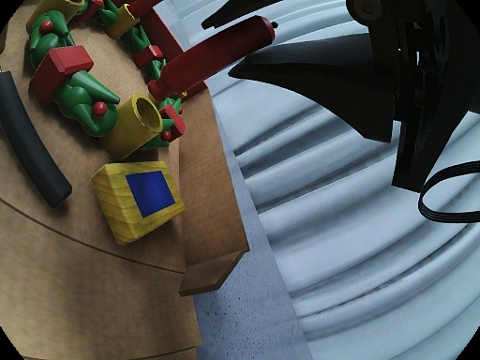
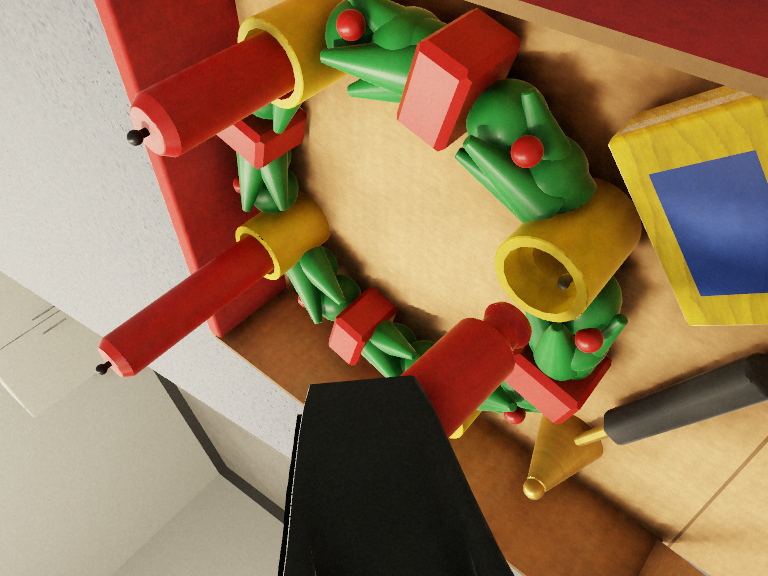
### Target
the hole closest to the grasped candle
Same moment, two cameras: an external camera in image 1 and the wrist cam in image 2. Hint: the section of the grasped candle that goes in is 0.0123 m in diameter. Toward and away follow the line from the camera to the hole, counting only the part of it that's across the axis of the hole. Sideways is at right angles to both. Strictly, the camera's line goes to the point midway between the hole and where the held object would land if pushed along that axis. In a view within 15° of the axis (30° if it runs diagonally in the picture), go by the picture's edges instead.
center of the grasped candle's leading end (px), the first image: (154, 93)
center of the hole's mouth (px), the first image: (148, 112)
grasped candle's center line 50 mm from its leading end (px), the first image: (247, 36)
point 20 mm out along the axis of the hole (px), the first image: (180, 90)
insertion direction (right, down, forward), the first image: [-0.89, 0.41, 0.20]
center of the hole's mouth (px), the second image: (538, 281)
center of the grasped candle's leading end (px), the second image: (511, 320)
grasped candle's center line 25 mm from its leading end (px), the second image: (441, 389)
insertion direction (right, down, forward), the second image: [0.64, -0.58, 0.51]
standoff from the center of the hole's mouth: 0.9 cm
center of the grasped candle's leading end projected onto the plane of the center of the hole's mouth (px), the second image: (531, 298)
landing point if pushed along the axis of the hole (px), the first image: (140, 103)
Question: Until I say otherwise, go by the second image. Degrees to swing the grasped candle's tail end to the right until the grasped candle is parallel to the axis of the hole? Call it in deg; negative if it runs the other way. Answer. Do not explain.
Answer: 3.3
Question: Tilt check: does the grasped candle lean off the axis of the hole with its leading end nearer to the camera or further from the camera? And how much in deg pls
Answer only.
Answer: nearer, 1.7°
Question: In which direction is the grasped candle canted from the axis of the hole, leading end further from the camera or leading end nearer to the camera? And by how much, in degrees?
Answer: nearer, 1.7°
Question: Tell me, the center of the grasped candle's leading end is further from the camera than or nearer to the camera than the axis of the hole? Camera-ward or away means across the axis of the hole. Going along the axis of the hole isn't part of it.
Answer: further
